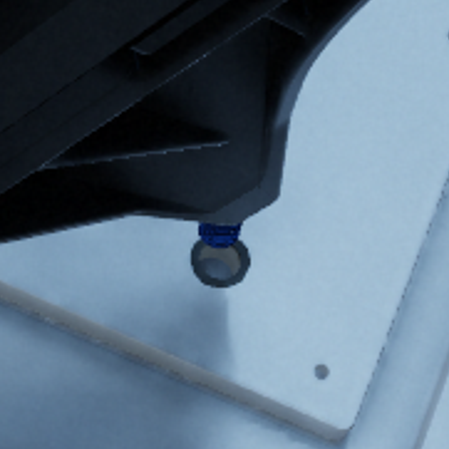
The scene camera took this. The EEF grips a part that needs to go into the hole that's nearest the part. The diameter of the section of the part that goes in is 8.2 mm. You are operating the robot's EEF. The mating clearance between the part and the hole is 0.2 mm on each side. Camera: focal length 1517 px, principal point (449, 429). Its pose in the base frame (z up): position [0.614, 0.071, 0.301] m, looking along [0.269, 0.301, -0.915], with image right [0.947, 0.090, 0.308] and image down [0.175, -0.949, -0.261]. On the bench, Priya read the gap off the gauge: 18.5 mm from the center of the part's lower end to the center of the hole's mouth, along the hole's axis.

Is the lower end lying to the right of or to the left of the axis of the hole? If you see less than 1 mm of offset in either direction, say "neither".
left
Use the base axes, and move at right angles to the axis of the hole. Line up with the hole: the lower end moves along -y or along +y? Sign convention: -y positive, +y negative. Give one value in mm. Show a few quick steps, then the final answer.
Move right ≈ 2.6 mm, along [0.97, -0.25, 0.00]
Move to the far side ≈ 2.6 mm, along [0.25, 0.97, 0.00]
y: 2.6 × -0.25 + 2.6 × 0.97 = 1.9 mm
Answer: -1.9
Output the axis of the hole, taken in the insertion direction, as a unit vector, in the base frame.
[0.00, 0.00, -1.00]
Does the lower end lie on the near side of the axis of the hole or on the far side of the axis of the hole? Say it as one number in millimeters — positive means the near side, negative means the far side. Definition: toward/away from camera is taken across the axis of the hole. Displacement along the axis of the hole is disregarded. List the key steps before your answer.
Lower end at (218, 231), hole at (220, 259)
Gap along the axis ≈ 18.5 mm
Pushed straight in, it lands at (204, 264)
Its miss has a component of 11.1 px to the near side
Scale that way ≈ 4.35 px/mm
Offset = 11.1 / 4.35 = 2.6 mm
Answer: 2.6
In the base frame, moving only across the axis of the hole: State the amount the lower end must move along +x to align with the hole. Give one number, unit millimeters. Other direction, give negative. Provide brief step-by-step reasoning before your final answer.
Move right ≈ 2.6 mm, along [0.97, -0.25, 0.00]
Move to the far side ≈ 2.6 mm, along [0.25, 0.97, 0.00]
x: 2.6 × 0.97 + 2.6 × 0.25 = 3.2 mm
Answer: 3.2
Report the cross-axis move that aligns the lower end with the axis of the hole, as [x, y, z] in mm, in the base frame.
[3.2, 1.8, 0.0]
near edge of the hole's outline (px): (212, 277)
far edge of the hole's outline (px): (228, 242)
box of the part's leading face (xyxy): [197, 212, 239, 249]
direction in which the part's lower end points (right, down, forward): [-0.25, 0.36, 0.90]
